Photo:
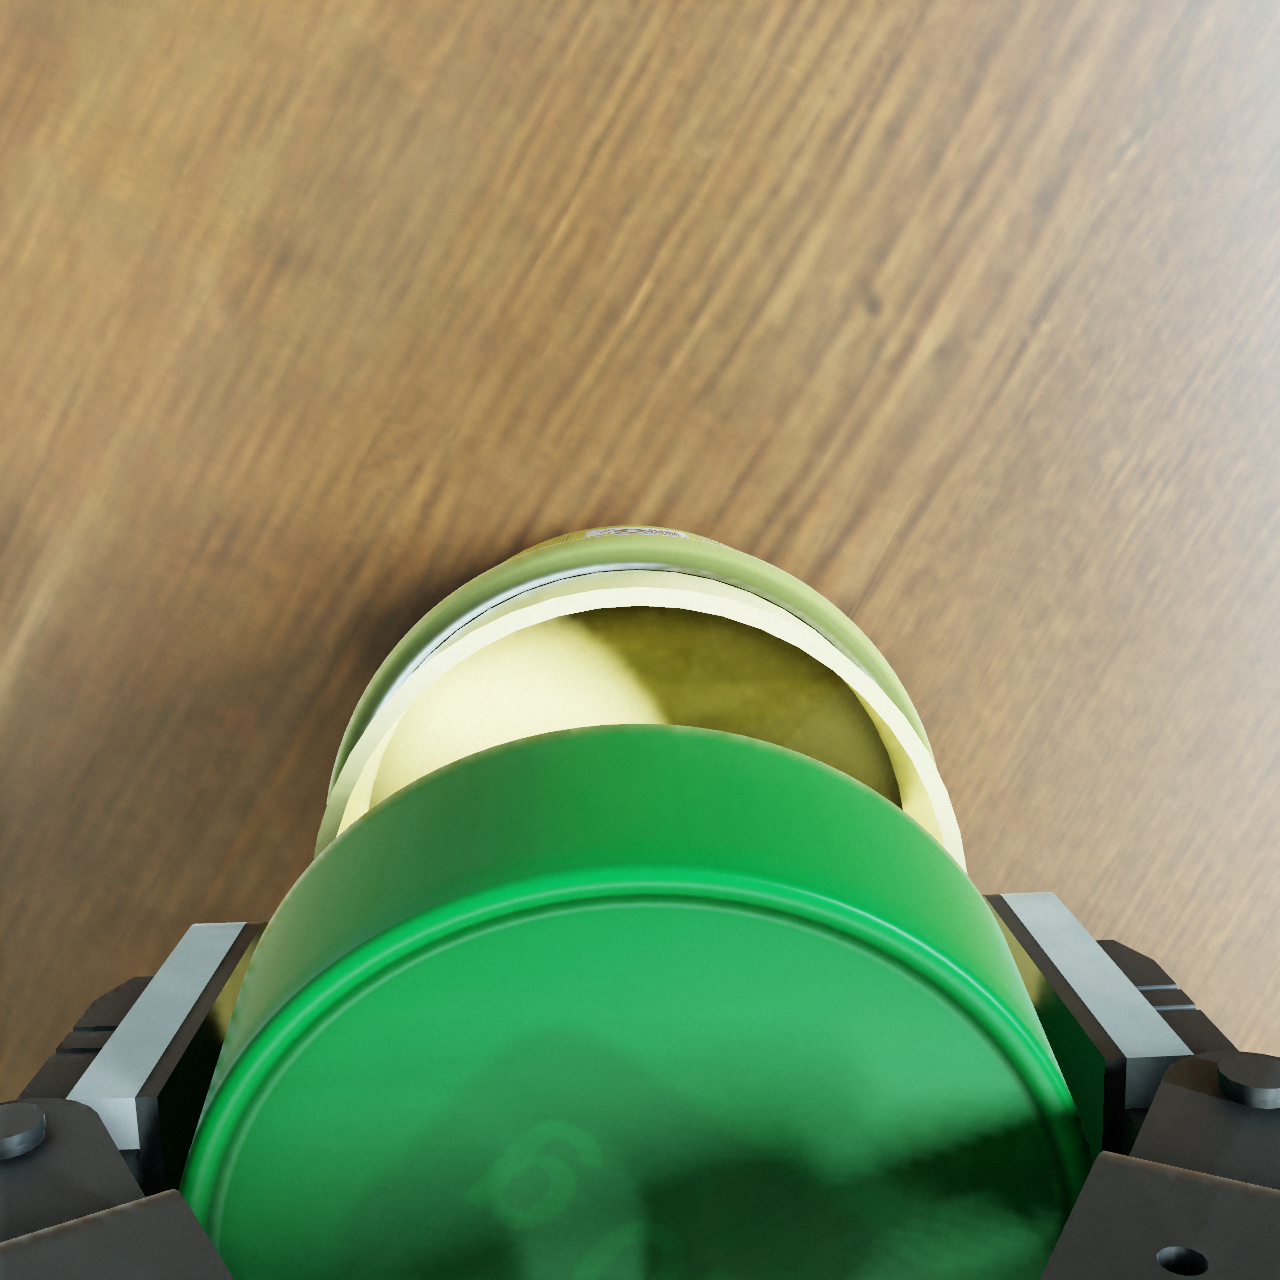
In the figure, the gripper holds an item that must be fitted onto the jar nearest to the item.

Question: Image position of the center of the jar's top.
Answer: (639, 915)
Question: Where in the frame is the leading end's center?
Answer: (632, 1092)
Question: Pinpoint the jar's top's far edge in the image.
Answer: (653, 1230)
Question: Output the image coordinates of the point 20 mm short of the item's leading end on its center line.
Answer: (640, 1258)
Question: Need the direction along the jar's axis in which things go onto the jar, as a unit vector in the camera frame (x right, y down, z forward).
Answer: [-0.02, -0.12, 0.99]
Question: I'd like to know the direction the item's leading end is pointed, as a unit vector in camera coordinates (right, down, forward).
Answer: [-0.03, -0.33, 0.94]
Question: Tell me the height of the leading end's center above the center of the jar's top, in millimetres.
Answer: 13 mm
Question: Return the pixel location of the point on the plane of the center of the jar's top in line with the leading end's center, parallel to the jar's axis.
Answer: (630, 1036)
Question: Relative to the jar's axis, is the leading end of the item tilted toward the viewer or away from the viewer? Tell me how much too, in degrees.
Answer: Toward, 12°
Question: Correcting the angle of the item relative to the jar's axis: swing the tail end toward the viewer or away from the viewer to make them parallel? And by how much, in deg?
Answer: Toward, 12°
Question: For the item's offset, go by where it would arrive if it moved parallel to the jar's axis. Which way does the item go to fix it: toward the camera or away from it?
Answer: Toward the camera, 12 mm.
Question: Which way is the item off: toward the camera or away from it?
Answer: Away from the camera, 12 mm.
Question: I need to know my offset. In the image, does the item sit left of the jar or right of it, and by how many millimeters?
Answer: Left of it, 1 mm
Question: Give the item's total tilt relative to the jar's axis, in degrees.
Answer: 12°
